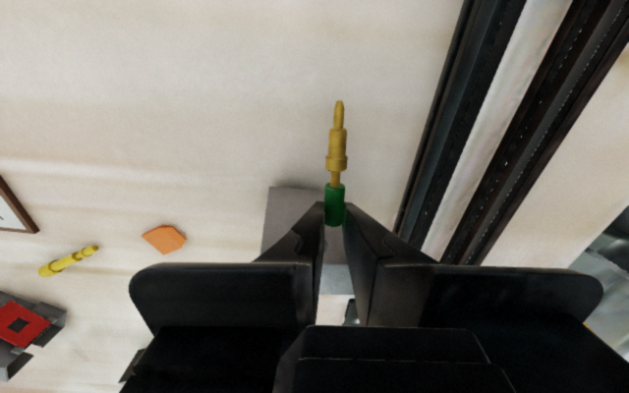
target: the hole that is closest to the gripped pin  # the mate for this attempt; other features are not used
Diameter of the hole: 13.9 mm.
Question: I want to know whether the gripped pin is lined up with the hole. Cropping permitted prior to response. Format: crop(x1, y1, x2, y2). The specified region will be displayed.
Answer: crop(260, 150, 430, 320)
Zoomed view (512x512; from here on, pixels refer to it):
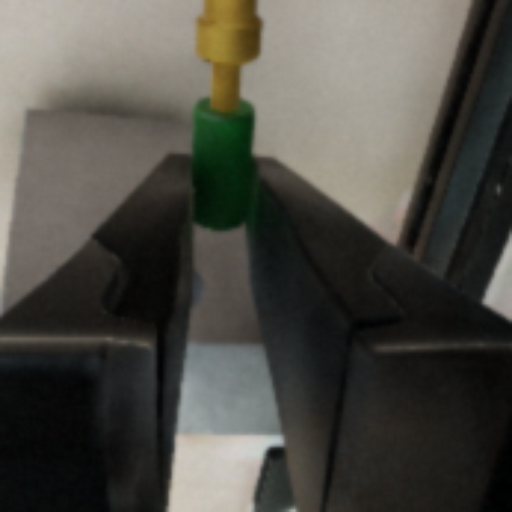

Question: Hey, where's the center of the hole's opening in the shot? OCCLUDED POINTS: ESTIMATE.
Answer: (168, 282)

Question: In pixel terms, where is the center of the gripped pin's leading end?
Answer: (218, 217)

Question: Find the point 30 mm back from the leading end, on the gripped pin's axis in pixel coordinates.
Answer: (227, 42)

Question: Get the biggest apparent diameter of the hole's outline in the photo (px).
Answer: 73 px

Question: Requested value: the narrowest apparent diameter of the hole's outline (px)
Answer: 51 px

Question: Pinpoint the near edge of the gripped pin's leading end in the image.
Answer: (214, 232)

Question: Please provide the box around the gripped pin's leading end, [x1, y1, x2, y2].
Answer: [189, 201, 247, 233]

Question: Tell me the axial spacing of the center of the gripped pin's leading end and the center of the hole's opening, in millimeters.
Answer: 22.3 mm

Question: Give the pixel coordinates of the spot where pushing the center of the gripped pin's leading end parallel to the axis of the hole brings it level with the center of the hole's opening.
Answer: (191, 310)

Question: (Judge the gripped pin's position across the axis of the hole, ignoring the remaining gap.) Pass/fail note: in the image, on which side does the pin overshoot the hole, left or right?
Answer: Right

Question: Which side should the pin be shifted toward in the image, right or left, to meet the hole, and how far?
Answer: Left, 5.4 mm

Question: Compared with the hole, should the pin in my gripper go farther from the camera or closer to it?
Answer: It should go farther from the camera.

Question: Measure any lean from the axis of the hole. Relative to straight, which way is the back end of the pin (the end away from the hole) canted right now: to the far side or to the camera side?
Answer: Far side

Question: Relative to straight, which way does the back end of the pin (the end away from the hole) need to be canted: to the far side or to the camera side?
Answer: Camera side

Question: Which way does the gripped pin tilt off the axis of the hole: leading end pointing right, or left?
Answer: right
